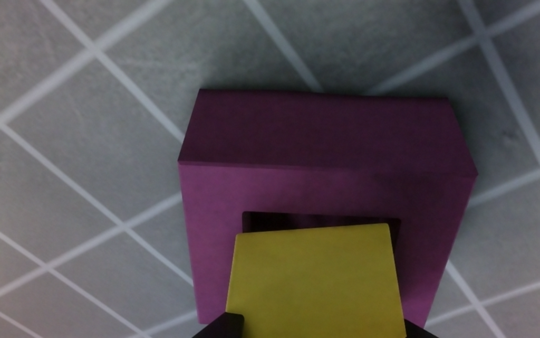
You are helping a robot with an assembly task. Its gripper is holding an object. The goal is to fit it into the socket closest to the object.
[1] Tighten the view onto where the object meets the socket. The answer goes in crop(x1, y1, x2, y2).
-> crop(190, 58, 470, 338)
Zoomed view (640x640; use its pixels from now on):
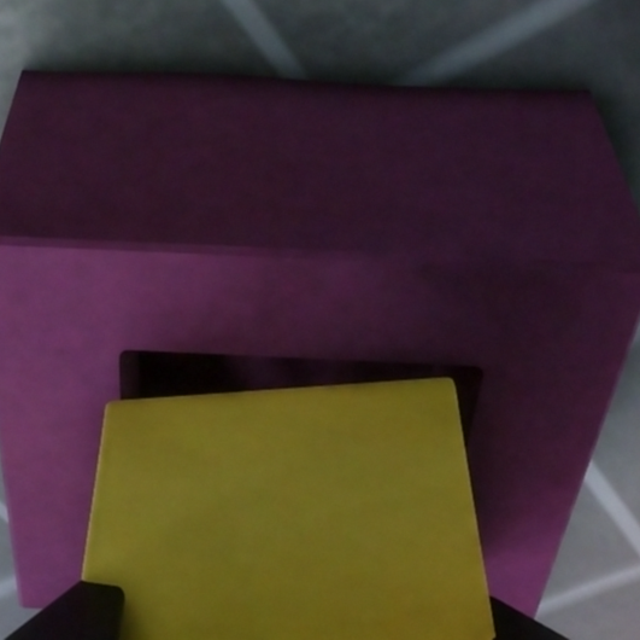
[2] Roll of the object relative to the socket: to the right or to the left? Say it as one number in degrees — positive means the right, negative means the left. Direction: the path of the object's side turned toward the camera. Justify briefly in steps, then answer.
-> Across its leading end, its midline runs from [139, 503] to [462, 484]
Matched to the socket, that would run from [136, 485] to [460, 503]
So it's rolled about 10° to the left
Final answer: -10
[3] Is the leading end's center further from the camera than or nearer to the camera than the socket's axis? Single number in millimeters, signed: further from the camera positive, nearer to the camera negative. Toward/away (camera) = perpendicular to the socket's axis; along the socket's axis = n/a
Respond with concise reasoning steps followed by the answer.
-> Leading end at [297, 494], socket at [290, 480]
Gap along the axis ≈ 2.0 mm
Pushed straight in, it lands at [297, 479]
Its miss has a component of 0.6 px nearer to the camera
Scale that way ≈ 6.04 px/mm
Offset = 0.6 / 6.04 = 0.1 mm
Final answer: -0.1
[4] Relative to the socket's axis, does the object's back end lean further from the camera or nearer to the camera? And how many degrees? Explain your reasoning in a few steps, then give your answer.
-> Leading end at [297, 494]
10 mm back along its center line: [299, 576]
If it were straight, that would be at [299, 573]
The difference has a component of 2.9 px further from the camera
At about 6.0 px/mm, that's 2.9 / 6.0 = 0.5 mm
Its back end leans asin(0.5 / 10) = 3° that way, so its leading end points nearer to the camera
Final answer: 3° further
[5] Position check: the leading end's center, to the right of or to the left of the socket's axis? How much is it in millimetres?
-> 0.7 mm right
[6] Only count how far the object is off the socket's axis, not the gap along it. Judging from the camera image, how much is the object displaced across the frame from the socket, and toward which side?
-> 0.7 mm toward the right
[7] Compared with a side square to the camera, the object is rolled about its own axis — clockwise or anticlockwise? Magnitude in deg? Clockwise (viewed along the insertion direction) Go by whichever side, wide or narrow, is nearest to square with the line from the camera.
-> 5° anticlockwise
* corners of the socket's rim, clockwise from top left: [118, 349], [490, 366], [434, 589], [125, 573]
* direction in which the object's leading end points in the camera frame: [0.06, -0.67, 0.74]
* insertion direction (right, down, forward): [0.05, -0.64, 0.77]
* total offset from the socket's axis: 0.7 mm
